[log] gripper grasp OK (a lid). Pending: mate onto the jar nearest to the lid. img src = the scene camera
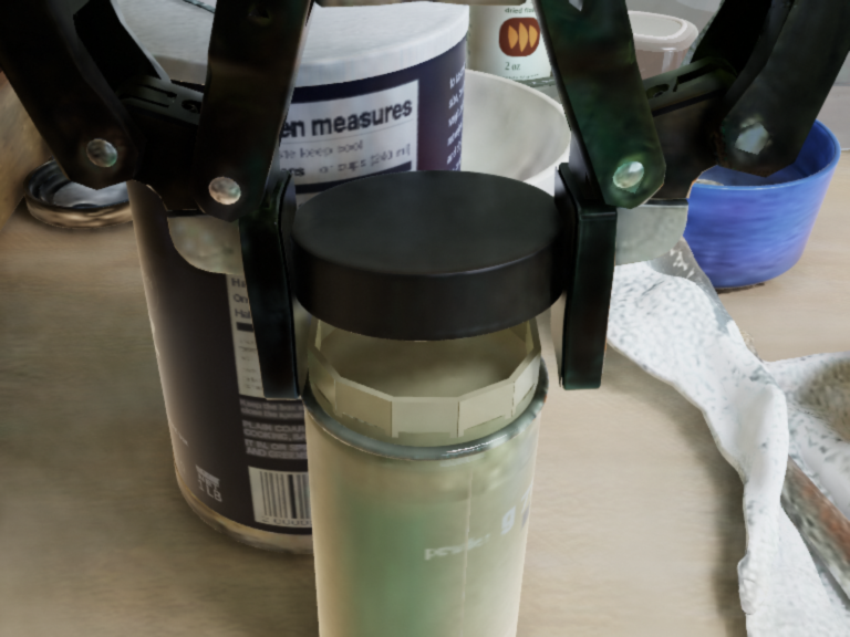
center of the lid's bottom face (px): (429, 275)
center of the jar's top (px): (423, 329)
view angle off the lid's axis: 65 degrees
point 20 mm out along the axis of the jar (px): (425, 236)
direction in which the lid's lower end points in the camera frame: [0.03, 0.88, 0.46]
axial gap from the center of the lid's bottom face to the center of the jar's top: 10.3 mm
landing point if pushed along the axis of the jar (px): (428, 321)
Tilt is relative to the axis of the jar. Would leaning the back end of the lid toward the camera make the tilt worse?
No
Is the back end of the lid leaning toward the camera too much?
No
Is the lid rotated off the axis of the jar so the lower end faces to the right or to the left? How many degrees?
3 degrees right
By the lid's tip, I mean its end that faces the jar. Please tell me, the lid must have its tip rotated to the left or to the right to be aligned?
To the left.
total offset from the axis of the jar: 2.9 mm
